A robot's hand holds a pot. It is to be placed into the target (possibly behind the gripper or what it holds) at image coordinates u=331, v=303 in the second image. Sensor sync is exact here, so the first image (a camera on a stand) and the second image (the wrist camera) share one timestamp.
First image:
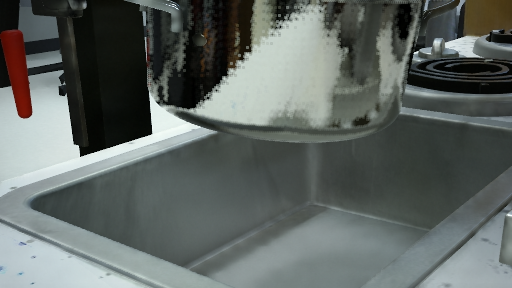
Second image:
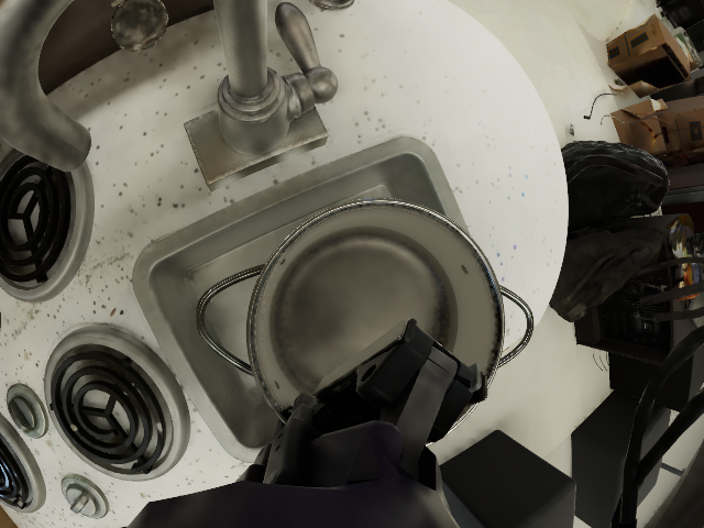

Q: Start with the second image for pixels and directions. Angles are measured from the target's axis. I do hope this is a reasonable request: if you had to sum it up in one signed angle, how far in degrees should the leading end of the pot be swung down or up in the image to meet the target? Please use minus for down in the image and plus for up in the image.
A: +5.0°
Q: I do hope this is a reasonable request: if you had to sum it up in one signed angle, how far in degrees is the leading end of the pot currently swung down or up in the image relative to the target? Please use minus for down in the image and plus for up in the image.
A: -5.0°
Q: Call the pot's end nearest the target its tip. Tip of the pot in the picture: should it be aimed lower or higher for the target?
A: higher
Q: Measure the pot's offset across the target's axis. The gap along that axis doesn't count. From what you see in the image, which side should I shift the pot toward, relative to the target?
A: The left
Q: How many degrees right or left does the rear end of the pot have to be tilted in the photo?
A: 5.4° right.
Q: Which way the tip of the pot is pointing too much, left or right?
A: It points too much to the right.
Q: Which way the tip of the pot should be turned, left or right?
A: It should be turned to the left.
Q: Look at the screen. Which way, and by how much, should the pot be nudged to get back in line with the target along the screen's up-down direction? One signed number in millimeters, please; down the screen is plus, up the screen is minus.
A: -8.8 mm
